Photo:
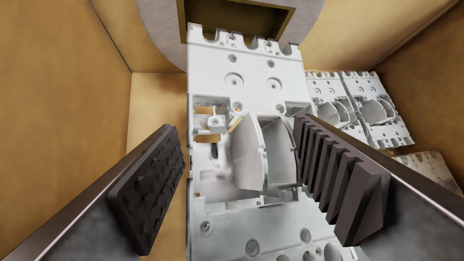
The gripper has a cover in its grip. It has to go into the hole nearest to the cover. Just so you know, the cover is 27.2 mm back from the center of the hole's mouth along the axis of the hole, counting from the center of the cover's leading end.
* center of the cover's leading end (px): [240, 53]
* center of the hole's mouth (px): [235, 26]
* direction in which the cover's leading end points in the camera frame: [-0.08, -0.95, 0.30]
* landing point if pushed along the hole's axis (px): [235, 27]
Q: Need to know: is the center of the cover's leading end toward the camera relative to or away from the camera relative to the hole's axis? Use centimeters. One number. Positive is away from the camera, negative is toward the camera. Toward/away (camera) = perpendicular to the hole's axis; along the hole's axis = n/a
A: 0.06
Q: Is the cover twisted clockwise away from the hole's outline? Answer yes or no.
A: Yes
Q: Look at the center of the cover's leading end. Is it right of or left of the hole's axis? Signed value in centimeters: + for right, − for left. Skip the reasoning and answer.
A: -0.03
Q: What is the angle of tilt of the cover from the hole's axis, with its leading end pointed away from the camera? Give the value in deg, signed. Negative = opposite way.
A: -1
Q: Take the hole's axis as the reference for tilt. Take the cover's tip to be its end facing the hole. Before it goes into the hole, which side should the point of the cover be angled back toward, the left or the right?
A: It should be angled back toward the left.
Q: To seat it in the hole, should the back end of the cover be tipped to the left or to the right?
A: right
